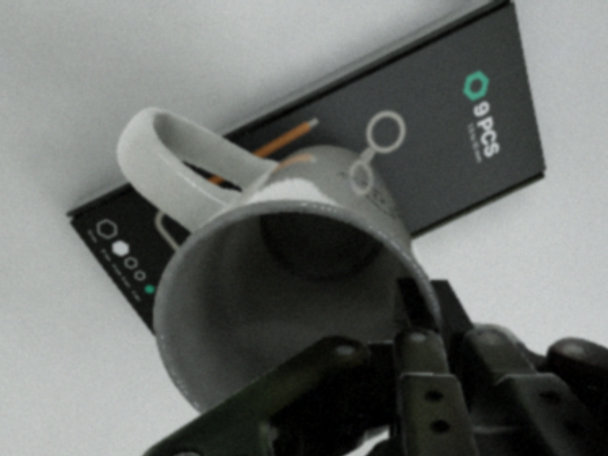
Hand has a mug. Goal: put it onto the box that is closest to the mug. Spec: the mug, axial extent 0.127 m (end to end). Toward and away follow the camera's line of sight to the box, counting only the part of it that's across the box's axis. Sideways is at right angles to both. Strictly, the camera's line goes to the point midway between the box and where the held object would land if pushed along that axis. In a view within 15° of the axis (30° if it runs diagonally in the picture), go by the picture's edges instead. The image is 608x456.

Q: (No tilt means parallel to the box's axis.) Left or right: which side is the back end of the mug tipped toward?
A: Left
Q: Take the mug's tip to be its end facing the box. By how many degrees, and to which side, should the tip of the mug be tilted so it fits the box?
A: 11° to the left
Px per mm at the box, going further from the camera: 1.8
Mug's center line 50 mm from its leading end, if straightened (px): (345,254)
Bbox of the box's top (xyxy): [67, 0, 547, 351]
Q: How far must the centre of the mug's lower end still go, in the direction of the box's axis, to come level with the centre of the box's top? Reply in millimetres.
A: Hard to tell from this far: roughly 11 to 41 mm. A closer look would settle it.
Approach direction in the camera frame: [-0.17, -0.49, 0.86]
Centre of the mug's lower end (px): (324,216)
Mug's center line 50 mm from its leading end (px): (316,250)
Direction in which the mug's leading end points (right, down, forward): [0.08, -0.46, 0.89]
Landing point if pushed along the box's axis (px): (318,205)
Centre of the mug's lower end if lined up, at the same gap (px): (327,205)
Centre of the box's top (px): (321,195)
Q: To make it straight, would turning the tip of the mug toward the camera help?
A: Yes
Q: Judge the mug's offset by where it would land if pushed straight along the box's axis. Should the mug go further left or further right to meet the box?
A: right
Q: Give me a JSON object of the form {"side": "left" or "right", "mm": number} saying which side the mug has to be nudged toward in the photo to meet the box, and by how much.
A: {"side": "right", "mm": 3.8}
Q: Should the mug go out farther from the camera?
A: No
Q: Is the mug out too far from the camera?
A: Yes
